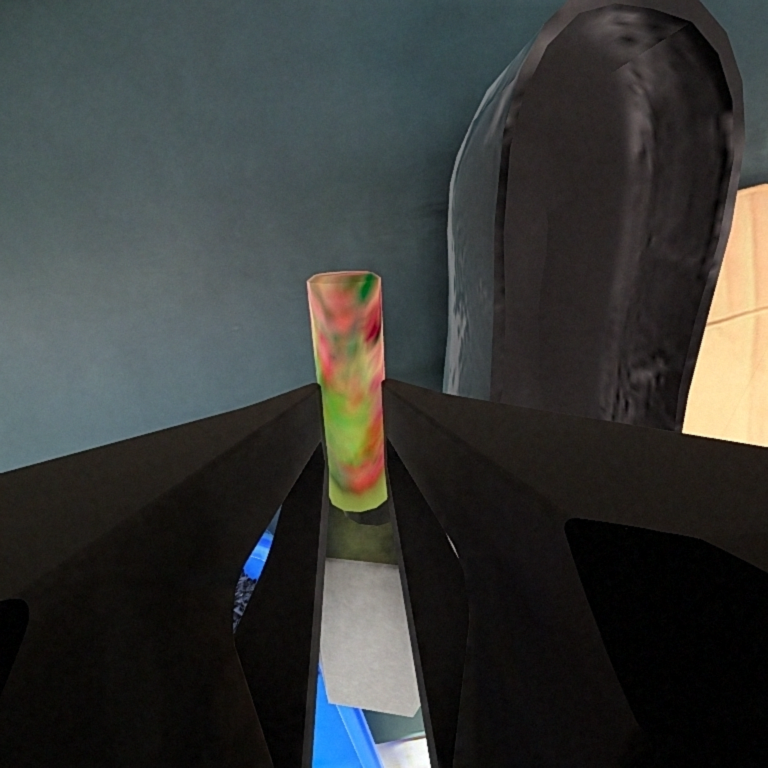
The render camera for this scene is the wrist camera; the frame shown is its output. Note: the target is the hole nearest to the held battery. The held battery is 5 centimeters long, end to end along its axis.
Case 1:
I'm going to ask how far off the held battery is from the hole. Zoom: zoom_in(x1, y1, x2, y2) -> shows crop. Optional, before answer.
zoom_in(230, 220, 590, 580)
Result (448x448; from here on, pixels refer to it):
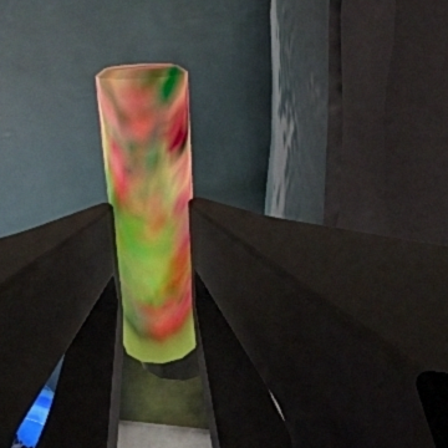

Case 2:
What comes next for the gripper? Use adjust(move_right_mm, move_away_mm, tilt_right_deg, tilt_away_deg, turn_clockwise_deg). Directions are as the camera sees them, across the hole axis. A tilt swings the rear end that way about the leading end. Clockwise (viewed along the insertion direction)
adjust(3.6, 1.8, 0, -3, 0)

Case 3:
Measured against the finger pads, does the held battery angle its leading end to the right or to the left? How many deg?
0°
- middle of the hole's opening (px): [180, 349]
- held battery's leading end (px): [161, 343]
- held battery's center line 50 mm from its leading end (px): [141, 66]
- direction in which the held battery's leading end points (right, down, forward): [0.04, 0.94, 0.35]
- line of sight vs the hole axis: 50°
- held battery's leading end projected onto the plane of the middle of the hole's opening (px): [162, 357]
